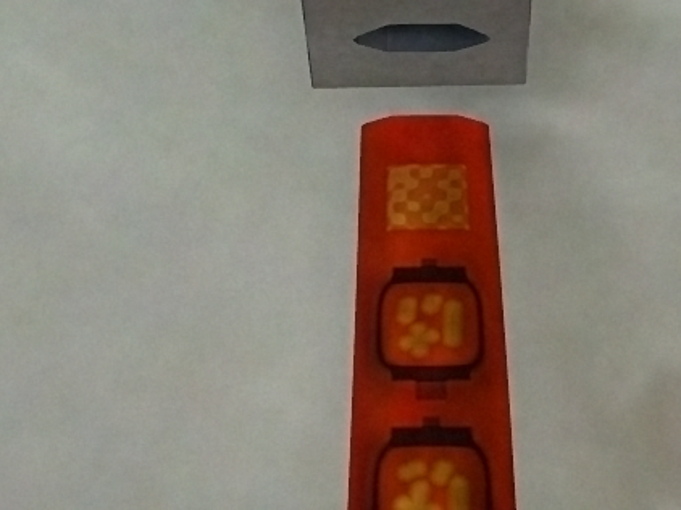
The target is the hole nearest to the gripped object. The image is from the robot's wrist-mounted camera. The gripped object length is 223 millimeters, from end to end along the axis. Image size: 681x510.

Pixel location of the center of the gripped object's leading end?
(424, 122)
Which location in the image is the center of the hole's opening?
(421, 38)
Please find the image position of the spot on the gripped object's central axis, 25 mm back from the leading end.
(426, 235)
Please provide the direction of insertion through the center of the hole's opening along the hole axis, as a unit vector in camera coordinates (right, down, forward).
[0.02, -0.74, 0.67]
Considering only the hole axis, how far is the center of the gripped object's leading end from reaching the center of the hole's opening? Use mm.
13.6 mm
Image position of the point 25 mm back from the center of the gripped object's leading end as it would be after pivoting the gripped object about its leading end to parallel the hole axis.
(427, 244)
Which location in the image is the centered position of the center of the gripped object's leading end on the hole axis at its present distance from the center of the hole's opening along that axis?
(422, 97)
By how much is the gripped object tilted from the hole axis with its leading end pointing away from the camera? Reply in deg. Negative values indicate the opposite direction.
5
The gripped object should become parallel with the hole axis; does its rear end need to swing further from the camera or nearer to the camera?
Further
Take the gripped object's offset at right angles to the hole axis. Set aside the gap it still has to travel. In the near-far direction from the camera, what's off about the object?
It's too far from the camera.
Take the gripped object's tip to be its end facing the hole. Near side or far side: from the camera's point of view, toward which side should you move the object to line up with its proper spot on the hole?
Near side
